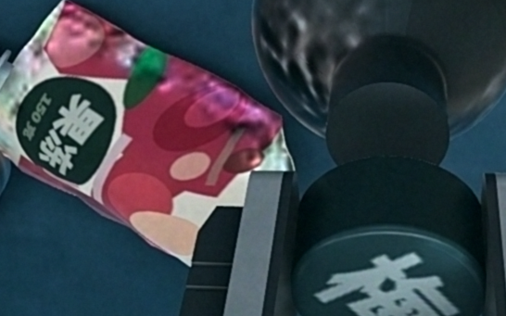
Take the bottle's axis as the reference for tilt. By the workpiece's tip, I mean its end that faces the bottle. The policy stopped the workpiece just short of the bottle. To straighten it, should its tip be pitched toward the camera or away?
Its tip should be pitched away from the camera.

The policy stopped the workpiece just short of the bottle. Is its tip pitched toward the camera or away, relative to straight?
Its tip is pitched toward the camera.

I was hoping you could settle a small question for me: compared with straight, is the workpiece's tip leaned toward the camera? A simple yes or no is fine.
Yes

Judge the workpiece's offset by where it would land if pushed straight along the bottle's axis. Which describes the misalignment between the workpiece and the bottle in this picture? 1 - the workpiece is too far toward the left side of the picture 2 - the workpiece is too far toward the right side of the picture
2

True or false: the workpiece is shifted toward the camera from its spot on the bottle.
True
